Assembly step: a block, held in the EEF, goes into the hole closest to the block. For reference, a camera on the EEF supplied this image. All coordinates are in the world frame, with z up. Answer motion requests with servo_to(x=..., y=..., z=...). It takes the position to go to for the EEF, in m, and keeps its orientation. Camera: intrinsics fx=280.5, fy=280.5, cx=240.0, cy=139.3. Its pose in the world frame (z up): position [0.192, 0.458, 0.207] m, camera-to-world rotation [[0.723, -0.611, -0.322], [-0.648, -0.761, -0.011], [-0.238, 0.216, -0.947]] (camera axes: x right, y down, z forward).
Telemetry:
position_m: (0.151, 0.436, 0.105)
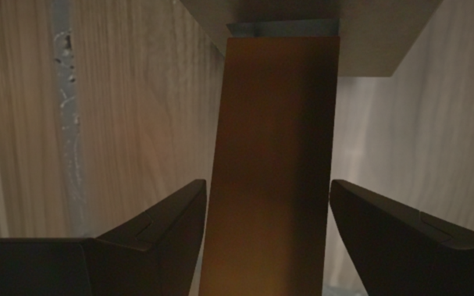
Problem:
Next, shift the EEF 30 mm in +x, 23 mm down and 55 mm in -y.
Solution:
servo_to(x=0.181, y=0.381, z=0.082)
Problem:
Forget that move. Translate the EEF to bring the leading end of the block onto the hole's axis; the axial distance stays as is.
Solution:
servo_to(x=0.151, y=0.436, z=0.105)
